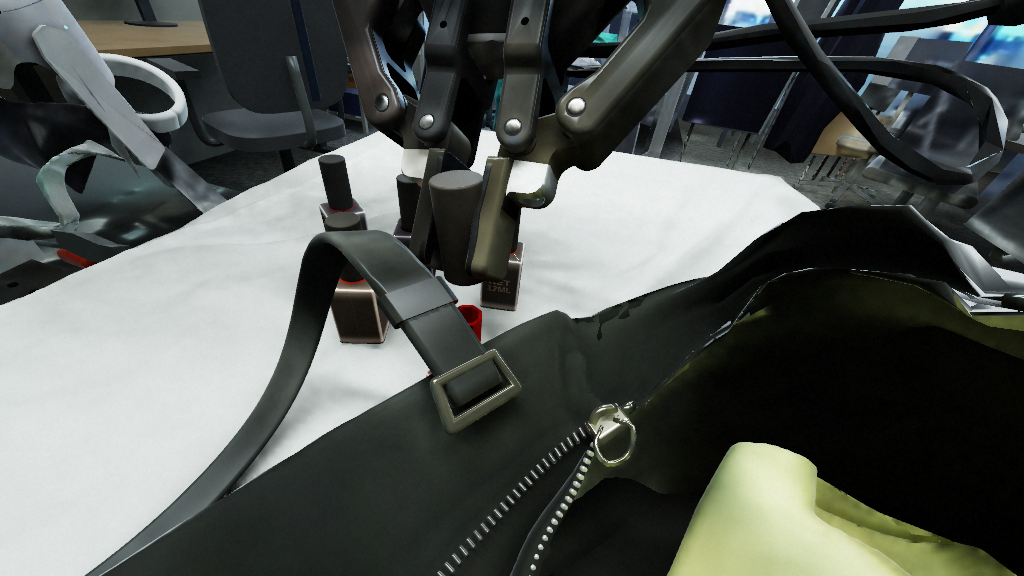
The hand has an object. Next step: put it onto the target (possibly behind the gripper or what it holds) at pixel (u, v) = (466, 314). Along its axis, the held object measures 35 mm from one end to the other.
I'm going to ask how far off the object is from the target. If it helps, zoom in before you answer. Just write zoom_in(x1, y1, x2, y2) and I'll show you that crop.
zoom_in(350, 170, 610, 430)
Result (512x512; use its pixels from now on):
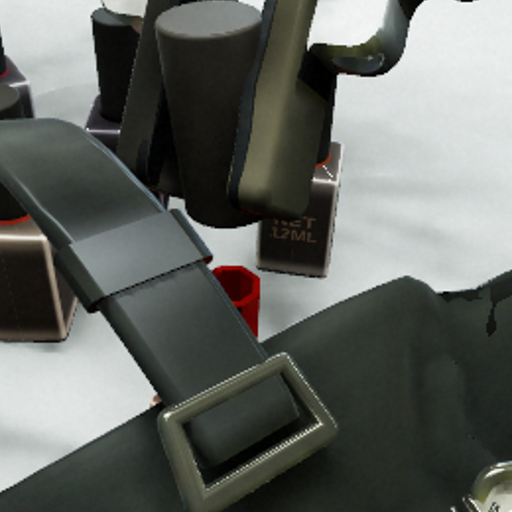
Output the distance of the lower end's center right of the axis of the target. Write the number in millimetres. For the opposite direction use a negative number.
0.0
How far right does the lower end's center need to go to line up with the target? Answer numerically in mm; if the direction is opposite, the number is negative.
0.0
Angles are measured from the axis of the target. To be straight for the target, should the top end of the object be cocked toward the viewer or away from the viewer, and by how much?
Toward the viewer, 3°
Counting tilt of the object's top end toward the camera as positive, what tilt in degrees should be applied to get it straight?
3°
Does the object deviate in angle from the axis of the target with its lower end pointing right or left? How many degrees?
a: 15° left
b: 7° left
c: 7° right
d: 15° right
c
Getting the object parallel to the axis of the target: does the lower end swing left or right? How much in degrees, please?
Left, 7°
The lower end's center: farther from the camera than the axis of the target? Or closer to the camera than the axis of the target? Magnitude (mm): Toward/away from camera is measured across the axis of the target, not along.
Closer, 0.1 mm
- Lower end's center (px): x=231, y=203
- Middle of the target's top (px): x=230, y=285
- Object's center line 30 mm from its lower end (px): x=212, y=46
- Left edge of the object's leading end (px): x=185, y=206
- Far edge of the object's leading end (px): x=232, y=179
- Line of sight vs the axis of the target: 47°
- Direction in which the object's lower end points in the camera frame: [0.03, 0.81, 0.59]
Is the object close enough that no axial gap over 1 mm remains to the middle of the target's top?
No
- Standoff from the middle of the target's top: 20.7 mm
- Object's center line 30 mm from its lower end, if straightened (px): x=234, y=51
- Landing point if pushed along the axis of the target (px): x=230, y=285
